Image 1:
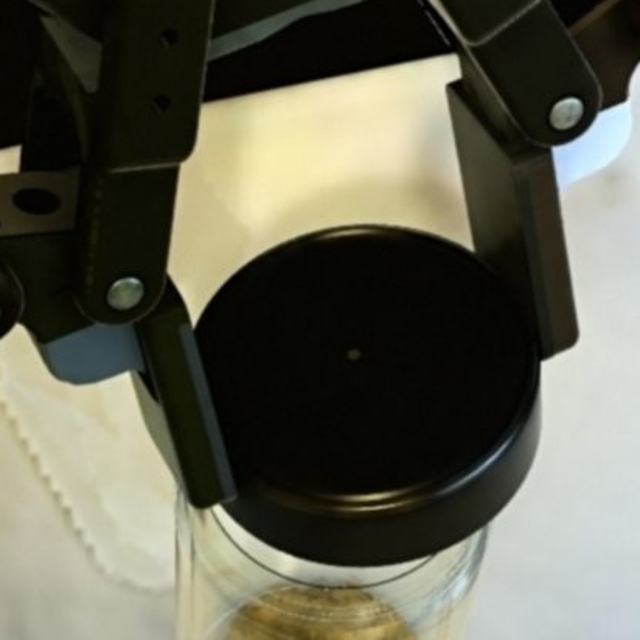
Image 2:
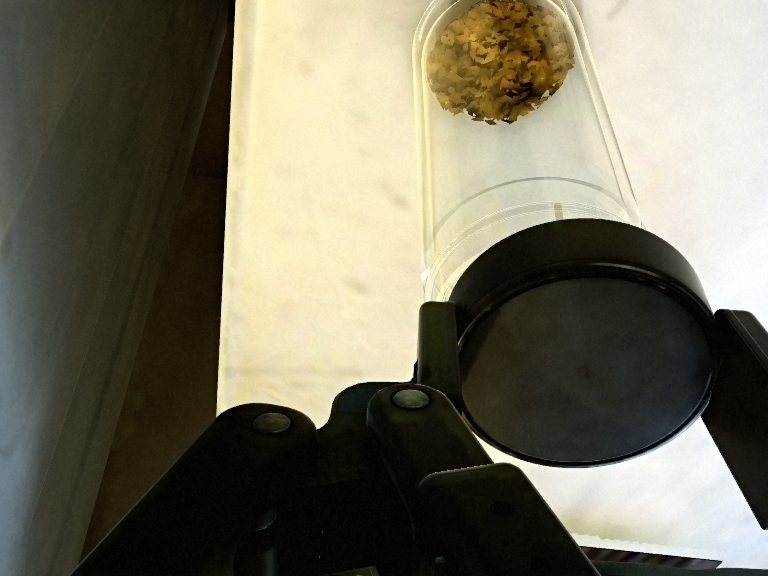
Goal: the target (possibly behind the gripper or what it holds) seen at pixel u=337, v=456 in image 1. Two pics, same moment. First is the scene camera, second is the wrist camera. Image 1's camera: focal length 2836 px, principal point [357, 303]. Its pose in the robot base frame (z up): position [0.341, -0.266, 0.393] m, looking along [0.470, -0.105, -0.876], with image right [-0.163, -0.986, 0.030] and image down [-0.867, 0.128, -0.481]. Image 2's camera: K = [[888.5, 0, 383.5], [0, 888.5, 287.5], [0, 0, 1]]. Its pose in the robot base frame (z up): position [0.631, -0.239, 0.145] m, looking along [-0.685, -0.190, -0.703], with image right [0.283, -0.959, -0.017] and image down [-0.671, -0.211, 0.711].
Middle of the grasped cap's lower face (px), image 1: [367, 419]
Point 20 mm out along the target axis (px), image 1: [341, 393]
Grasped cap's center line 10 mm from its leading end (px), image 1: [362, 379]
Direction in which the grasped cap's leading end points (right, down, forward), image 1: [0.07, 0.59, 0.81]
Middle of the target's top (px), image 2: [541, 314]
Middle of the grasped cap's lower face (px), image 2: [572, 327]
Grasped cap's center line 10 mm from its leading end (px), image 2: [579, 360]
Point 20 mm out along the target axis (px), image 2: [553, 394]
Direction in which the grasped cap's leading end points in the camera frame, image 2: [0.05, -0.59, 0.81]
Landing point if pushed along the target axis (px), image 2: [569, 309]
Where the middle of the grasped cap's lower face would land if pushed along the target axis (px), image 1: [366, 433]

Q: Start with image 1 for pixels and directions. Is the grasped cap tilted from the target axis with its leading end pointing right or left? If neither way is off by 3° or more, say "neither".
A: Right

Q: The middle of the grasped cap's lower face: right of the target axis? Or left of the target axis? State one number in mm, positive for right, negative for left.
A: 3.9

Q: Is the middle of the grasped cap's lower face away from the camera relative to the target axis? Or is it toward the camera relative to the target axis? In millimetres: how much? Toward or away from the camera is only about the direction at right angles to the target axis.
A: Away, 4.0 mm

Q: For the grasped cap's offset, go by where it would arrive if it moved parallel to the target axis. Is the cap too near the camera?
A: No

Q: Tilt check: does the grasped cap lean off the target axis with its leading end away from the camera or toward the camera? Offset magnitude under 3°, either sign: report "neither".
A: Toward

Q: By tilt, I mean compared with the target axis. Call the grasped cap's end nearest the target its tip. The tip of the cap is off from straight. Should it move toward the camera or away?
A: away
